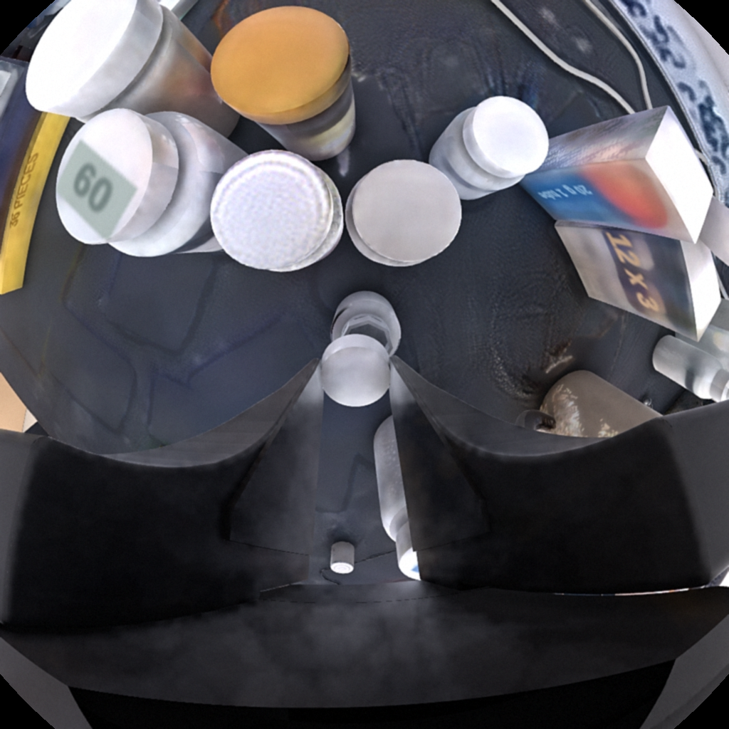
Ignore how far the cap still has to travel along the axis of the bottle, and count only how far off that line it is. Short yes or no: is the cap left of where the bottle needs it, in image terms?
Yes

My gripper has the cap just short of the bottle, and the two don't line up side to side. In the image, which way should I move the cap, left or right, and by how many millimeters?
Right, 4.6 mm

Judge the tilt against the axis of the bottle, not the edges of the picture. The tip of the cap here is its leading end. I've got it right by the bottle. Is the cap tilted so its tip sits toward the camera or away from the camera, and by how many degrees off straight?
Tip toward the camera, 8°

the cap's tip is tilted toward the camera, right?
yes

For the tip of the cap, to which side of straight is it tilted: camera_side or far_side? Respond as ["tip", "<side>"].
["tip", "camera_side"]

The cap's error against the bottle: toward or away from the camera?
Away
